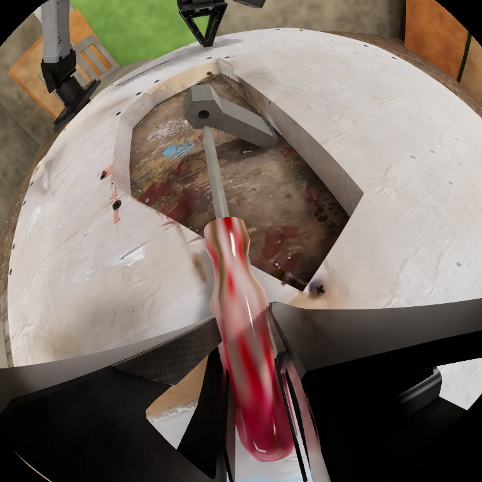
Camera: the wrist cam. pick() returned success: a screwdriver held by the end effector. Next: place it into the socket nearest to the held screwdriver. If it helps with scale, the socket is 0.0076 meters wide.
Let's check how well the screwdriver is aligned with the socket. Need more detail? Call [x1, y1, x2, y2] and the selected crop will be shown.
[150, 90, 250, 190]
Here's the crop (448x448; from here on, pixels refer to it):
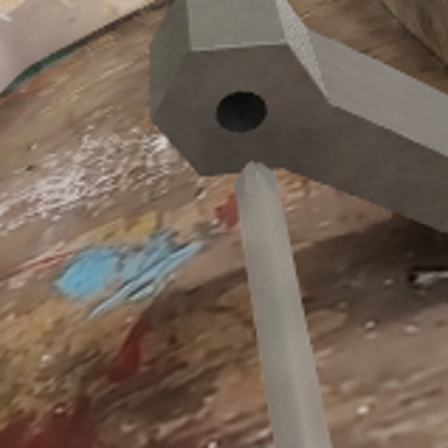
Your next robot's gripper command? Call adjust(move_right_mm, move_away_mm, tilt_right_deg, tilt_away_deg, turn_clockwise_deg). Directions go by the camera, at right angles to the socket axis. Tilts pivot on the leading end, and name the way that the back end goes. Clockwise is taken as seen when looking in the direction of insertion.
adjust(-0.3, -2.6, 0, -1, 0)
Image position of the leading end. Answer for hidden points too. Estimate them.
(252, 166)
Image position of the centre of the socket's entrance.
(241, 112)
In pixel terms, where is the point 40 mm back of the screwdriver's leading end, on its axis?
(286, 360)
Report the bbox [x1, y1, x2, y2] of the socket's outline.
[215, 91, 266, 132]
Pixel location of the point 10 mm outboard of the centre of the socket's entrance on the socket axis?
(247, 145)
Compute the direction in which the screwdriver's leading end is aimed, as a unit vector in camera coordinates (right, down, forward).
[-0.20, -0.89, 0.40]
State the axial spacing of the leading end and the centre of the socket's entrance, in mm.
11.9 mm
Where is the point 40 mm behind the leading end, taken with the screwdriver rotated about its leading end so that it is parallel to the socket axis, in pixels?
(287, 357)
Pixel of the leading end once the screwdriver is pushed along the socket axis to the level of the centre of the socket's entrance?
(245, 125)
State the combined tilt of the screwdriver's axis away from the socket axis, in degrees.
1°
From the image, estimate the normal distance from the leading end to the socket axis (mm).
2.6 mm
